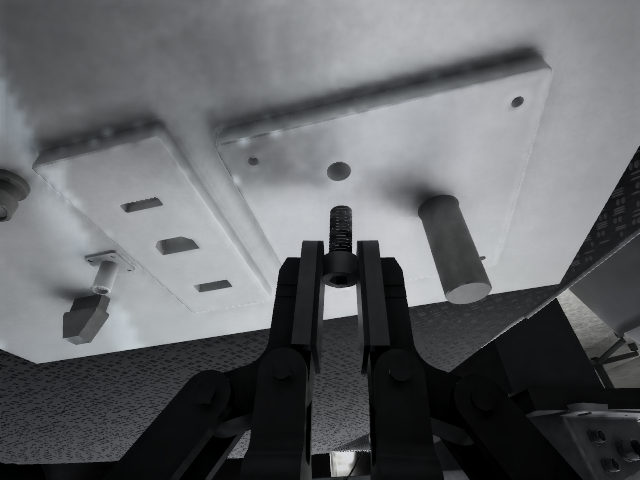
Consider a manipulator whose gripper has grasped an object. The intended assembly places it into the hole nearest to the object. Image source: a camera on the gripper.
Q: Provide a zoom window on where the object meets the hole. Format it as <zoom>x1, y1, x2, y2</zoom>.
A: <zoom>220, 110, 400, 290</zoom>
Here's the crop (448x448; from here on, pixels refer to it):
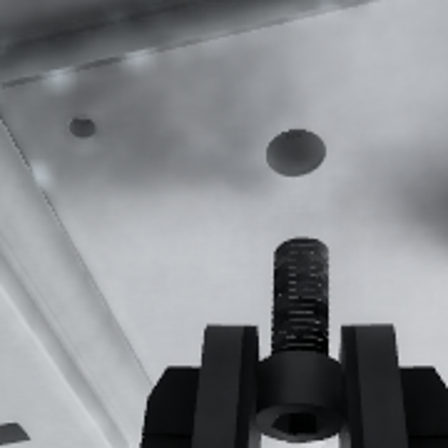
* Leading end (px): (301, 252)
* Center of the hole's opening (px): (295, 154)
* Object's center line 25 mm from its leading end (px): (299, 402)
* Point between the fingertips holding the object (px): (299, 405)
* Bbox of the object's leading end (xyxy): [274, 236, 328, 268]
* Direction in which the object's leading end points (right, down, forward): [0.04, -0.85, 0.52]
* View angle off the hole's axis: 41.1°
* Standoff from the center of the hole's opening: 12 mm
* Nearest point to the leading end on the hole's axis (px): (303, 210)
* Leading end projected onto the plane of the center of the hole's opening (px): (294, 196)
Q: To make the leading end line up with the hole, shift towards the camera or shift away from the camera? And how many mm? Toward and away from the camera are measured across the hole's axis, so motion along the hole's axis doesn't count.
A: Towards, 9 mm
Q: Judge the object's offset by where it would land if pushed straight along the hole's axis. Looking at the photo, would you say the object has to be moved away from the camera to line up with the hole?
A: No
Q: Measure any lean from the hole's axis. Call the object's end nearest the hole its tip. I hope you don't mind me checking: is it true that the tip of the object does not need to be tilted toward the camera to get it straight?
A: Yes
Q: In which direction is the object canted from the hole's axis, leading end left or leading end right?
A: Right
